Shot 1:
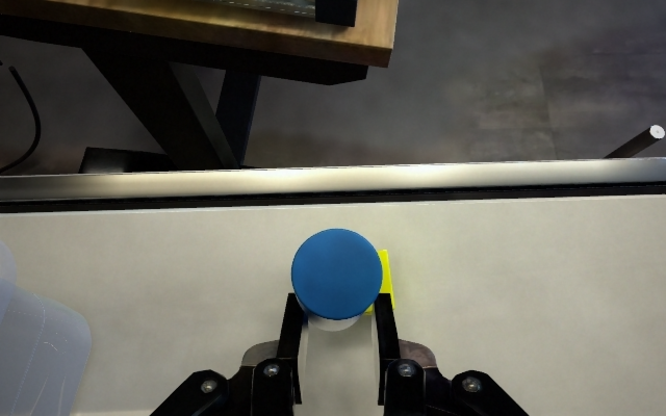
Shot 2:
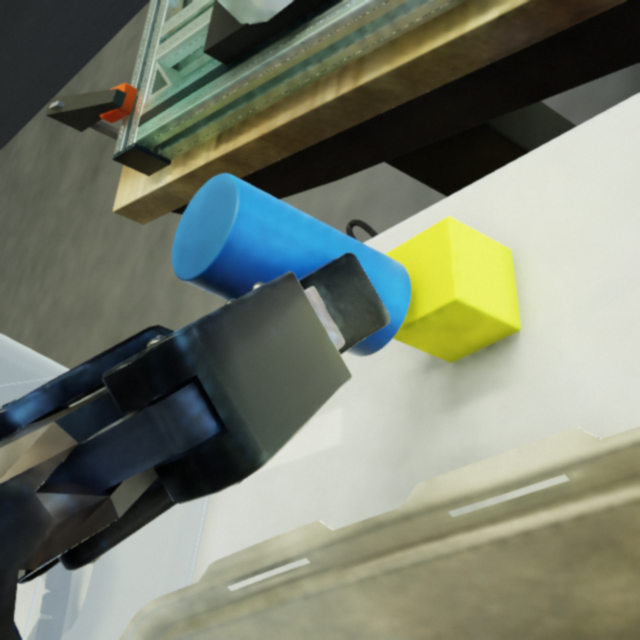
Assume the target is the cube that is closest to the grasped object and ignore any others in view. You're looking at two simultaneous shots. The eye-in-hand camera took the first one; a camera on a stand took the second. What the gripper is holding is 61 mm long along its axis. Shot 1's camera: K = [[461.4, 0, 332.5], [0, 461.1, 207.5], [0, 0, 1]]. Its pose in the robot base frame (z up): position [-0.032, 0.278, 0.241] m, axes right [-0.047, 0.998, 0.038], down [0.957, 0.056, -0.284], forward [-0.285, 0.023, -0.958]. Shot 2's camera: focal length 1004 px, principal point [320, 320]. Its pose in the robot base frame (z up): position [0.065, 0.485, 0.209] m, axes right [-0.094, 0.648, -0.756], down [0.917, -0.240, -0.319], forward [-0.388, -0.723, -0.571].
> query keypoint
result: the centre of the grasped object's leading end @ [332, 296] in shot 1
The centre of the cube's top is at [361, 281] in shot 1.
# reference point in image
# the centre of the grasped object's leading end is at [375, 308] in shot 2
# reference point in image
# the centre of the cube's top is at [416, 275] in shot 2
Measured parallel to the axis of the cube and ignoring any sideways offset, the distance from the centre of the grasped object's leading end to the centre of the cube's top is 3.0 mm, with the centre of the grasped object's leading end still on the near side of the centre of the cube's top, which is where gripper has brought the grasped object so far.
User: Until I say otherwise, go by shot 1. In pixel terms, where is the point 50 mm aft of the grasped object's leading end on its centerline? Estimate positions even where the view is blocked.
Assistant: [337, 278]
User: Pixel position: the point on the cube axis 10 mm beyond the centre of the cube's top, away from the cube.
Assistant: [363, 279]
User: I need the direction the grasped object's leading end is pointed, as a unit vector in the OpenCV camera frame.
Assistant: [-0.04, 0.31, 0.95]
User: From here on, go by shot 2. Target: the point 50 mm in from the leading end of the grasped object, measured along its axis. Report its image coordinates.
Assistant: [237, 242]
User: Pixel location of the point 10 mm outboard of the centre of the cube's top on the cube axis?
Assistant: [391, 263]
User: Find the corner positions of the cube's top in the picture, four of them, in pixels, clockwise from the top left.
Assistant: [380, 254], [449, 213], [456, 298], [383, 336]
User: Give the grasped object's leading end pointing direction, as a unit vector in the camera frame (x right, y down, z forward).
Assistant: [0.76, 0.34, 0.56]
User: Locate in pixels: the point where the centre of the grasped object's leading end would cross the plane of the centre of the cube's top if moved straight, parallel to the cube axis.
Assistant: [382, 311]
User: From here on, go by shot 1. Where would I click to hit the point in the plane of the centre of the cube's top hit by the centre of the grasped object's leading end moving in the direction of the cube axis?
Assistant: [332, 297]
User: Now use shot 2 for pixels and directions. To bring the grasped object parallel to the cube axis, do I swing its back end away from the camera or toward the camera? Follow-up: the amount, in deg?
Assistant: toward, 1°
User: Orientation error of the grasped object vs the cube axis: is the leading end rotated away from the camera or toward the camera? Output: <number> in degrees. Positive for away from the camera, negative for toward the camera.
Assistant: -1
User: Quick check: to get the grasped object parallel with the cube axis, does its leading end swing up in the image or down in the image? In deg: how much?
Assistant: up, 1°
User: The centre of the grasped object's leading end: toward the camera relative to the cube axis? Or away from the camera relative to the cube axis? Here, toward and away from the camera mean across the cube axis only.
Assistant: away
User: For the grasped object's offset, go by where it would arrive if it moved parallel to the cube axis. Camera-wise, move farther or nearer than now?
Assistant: Nearer
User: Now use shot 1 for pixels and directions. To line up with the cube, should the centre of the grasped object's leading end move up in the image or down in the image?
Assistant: up
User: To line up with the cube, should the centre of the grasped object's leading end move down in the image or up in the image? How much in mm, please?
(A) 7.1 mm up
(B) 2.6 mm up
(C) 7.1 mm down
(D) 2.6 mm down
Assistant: A
